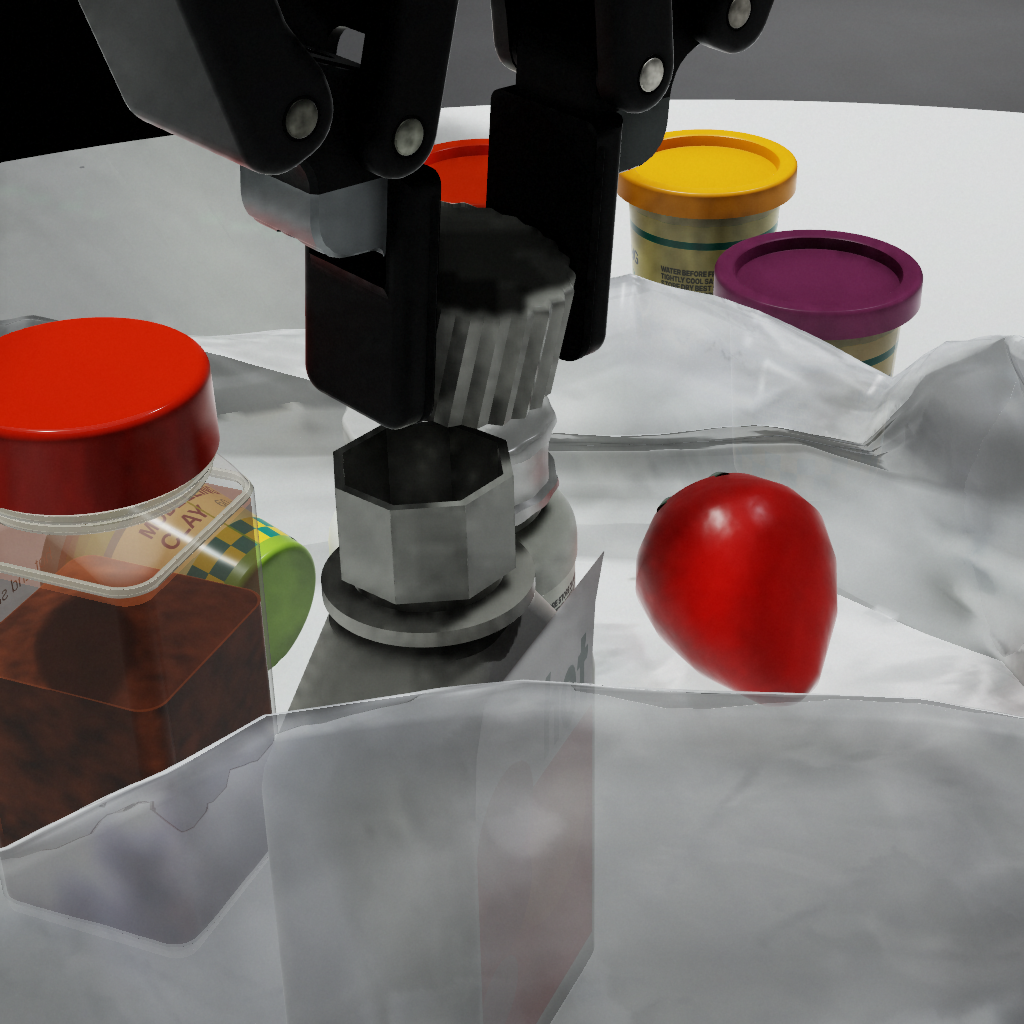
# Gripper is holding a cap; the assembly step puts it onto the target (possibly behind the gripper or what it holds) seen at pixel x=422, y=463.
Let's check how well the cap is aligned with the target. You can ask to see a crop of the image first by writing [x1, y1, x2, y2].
[230, 230, 640, 640]
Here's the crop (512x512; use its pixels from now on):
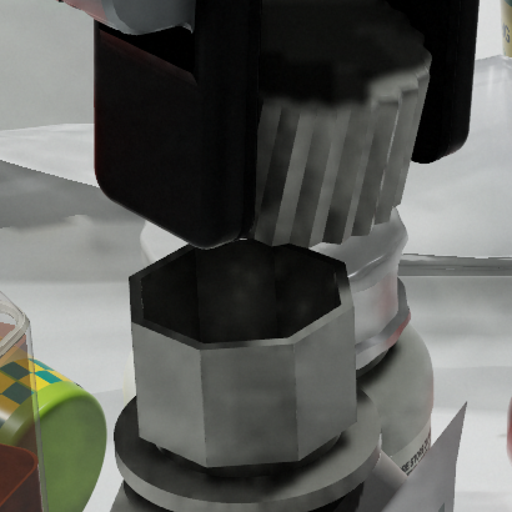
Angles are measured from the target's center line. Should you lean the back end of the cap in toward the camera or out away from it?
away
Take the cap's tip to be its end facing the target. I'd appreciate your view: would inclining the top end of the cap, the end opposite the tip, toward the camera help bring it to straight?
No
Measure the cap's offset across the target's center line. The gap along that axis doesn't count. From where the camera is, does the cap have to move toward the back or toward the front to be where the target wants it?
front
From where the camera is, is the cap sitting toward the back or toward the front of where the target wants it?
back
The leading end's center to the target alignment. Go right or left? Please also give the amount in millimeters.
3.9 mm left
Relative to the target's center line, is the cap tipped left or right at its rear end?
right
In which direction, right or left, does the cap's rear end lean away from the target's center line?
right
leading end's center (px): (268, 166)
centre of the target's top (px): (240, 291)
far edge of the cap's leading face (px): (267, 92)
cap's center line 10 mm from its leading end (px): (282, 96)
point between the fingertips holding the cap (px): (282, 177)
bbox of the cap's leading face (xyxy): [131, 90, 402, 248]
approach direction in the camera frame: [0.02, 0.86, 0.51]
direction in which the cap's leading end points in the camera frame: [-0.19, 0.78, 0.60]
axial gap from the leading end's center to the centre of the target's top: 8.4 mm
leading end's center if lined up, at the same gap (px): (237, 228)
